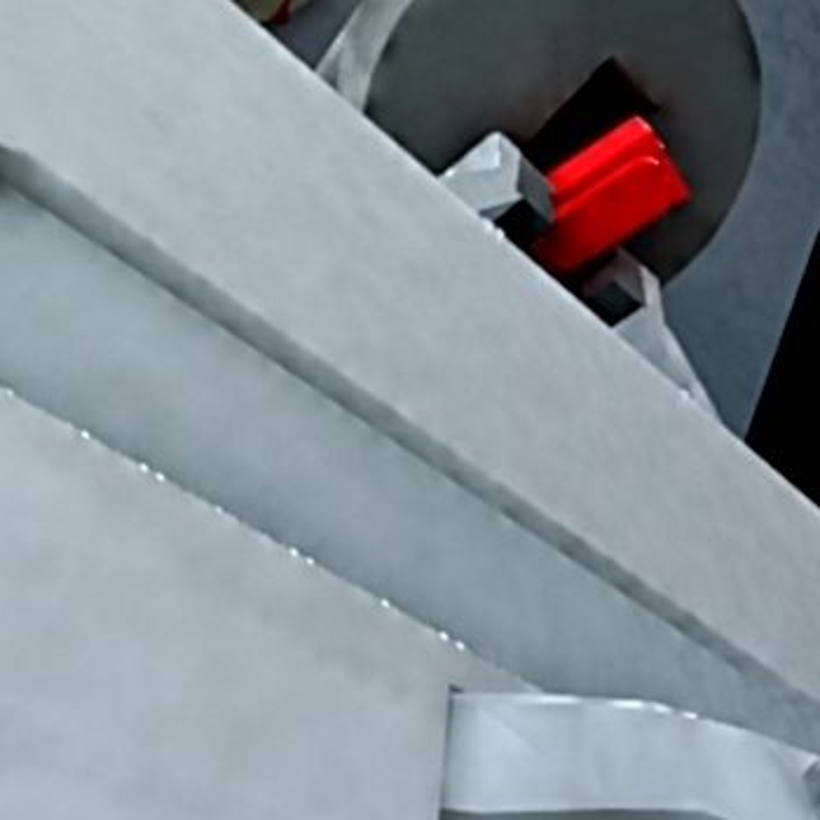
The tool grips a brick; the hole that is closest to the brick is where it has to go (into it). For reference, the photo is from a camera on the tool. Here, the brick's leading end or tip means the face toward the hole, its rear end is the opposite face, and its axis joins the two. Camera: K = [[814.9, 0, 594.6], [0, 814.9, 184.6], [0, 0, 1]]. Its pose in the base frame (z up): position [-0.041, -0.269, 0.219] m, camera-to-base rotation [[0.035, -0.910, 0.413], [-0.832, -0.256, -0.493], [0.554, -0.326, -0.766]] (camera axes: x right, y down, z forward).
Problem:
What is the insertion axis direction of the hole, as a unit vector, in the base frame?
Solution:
[0.65, 0.00, -0.76]

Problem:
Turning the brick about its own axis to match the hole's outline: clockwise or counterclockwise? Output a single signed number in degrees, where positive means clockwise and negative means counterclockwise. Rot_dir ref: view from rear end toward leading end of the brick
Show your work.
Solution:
Across its leading end, its midline runs from (526, 233) to (656, 147)
Matched to the hole, that would run from (535, 243) to (648, 136)
So it's rolled about 11° clockwise
So: -11

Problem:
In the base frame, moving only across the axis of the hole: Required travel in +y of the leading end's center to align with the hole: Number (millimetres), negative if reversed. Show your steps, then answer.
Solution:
Move right ≈ 0.6 mm, along [0.32, -0.91, 0.27]
Move down in the image ≈ -9.1 mm, along [-0.69, -0.42, -0.59]
y: 0.6 × -0.91 + -9.1 × -0.42 = 3.3 mm
So: 3.3

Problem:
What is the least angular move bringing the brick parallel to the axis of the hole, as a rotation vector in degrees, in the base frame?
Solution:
[8, 3, 6]

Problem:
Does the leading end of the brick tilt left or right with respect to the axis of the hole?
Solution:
right

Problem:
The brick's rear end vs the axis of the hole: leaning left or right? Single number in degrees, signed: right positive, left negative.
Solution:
-10

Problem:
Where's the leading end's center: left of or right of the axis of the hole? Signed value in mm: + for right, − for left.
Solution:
-0.6

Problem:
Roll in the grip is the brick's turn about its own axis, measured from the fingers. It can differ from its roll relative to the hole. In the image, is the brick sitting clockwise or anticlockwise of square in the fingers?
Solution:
clockwise

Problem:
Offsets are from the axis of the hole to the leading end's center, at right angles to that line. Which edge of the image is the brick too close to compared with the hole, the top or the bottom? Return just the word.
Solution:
bottom

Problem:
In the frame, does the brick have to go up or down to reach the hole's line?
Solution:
It has to go up in the frame.

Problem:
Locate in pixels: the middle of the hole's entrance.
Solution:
(582, 138)

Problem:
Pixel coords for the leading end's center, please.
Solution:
(591, 190)

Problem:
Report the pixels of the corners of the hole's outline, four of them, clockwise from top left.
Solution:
(612, 54), (659, 108), (554, 219), (501, 171)

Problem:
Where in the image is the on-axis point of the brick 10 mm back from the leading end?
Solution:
(602, 208)

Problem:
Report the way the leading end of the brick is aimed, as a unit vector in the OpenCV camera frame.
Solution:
[-0.23, -0.34, 0.91]

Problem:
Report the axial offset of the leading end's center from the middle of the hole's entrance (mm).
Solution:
5.8

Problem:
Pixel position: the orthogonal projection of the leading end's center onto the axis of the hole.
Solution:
(594, 147)

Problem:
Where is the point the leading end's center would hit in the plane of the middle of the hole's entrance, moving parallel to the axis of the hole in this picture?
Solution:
(580, 180)
